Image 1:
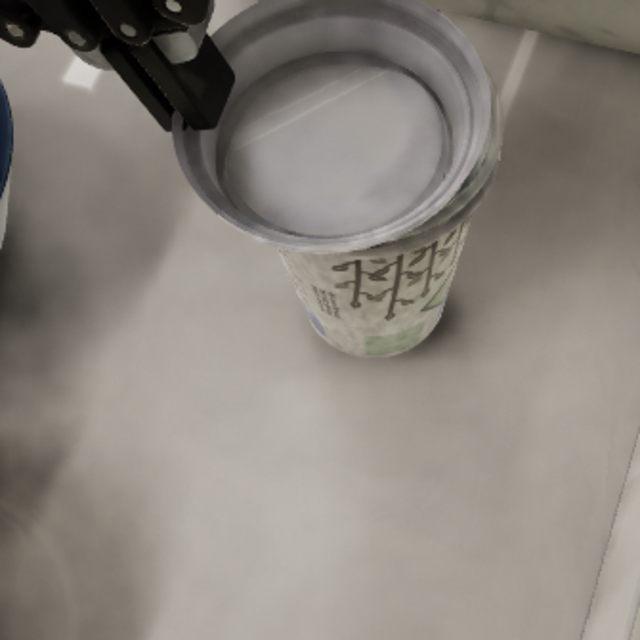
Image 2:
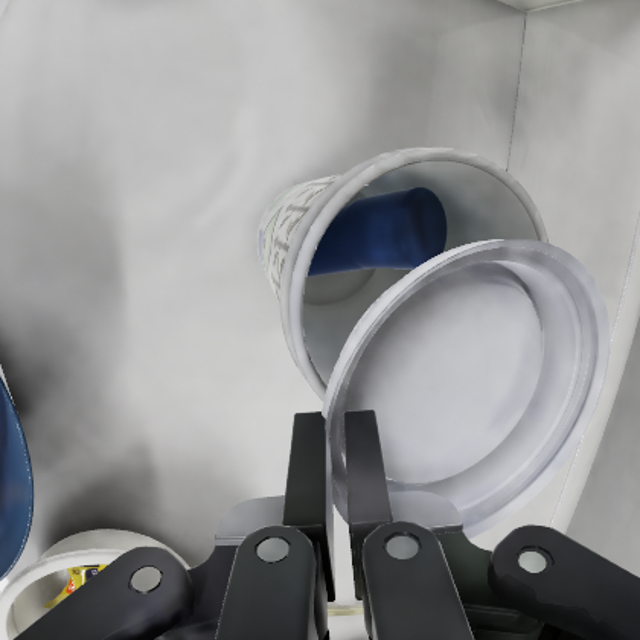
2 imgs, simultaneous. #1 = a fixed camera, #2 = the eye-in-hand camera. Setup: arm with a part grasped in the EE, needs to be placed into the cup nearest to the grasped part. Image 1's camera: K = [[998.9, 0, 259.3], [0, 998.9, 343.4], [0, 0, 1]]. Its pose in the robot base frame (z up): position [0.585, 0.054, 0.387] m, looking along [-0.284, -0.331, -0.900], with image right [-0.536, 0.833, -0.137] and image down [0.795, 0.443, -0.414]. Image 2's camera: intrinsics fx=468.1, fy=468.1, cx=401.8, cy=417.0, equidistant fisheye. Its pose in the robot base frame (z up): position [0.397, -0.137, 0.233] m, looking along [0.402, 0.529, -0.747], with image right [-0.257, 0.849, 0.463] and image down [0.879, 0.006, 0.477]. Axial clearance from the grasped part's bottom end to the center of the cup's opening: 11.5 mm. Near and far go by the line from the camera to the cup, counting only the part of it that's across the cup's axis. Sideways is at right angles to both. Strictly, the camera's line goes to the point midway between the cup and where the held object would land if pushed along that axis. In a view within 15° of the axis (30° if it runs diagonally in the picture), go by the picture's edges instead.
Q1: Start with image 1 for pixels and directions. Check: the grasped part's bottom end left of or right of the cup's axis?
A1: Left

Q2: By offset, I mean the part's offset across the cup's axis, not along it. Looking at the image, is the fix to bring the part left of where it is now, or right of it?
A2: The fix is to bring it right.

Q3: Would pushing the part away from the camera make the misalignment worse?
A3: No

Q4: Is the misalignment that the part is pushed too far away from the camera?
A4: No
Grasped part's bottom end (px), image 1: (332,147)
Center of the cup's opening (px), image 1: (361,120)
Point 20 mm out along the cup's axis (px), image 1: (358,80)
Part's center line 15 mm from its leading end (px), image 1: (329,118)
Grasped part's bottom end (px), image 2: (449,382)
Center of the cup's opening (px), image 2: (442,303)
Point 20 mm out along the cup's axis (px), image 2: (482,326)
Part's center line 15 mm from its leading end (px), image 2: (480,407)
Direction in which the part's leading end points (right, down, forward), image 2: [-0.47, -0.49, 0.73]
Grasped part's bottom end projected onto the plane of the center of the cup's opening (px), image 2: (429,366)
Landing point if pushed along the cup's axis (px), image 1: (335,169)

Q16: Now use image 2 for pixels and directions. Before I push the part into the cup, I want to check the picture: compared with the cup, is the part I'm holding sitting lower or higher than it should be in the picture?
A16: lower

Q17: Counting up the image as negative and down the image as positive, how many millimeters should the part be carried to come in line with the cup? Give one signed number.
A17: -17.8 mm
